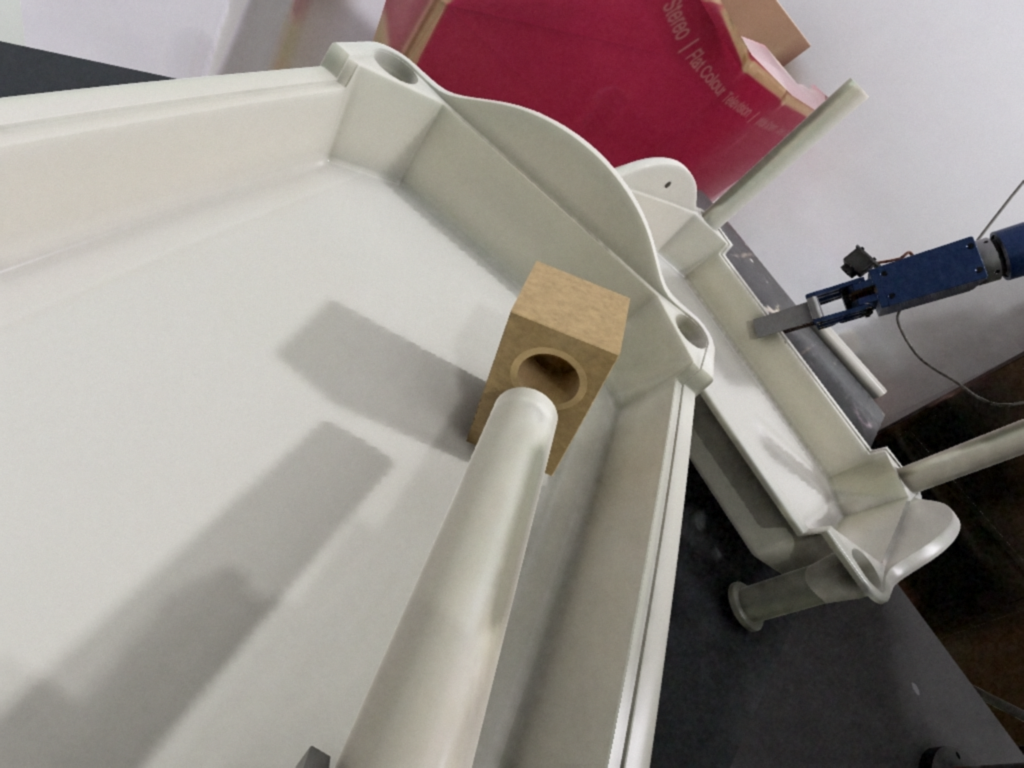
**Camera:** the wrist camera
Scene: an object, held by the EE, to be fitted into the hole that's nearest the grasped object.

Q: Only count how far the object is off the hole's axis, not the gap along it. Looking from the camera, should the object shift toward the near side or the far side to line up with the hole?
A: Near side
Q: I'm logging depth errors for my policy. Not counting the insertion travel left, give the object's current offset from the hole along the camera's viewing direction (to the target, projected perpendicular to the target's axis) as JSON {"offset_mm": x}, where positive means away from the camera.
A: {"offset_mm": 5.4}
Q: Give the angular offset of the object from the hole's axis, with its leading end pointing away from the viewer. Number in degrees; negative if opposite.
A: 8
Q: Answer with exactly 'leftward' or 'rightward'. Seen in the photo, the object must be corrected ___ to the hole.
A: rightward
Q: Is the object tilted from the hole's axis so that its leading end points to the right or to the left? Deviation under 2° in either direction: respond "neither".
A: neither
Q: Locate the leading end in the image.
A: [525, 414]
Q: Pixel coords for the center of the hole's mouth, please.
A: [548, 380]
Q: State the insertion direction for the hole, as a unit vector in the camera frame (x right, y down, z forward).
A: [0.26, -0.61, 0.75]
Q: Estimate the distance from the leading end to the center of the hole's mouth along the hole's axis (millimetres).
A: 18.9 mm
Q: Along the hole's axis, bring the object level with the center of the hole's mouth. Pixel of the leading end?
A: [535, 386]
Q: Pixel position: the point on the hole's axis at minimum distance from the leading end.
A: [538, 408]
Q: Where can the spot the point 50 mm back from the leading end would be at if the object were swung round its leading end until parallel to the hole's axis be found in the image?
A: [489, 511]
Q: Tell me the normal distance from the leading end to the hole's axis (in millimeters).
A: 6.8 mm
